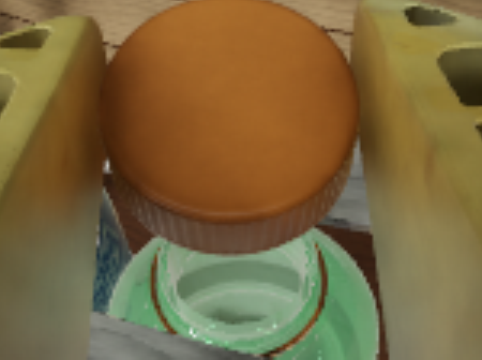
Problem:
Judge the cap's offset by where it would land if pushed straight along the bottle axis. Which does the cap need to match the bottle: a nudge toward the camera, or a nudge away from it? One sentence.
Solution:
It needs a nudge toward the camera.
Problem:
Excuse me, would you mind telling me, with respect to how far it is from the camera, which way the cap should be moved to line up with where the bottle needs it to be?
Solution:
Nearer the camera
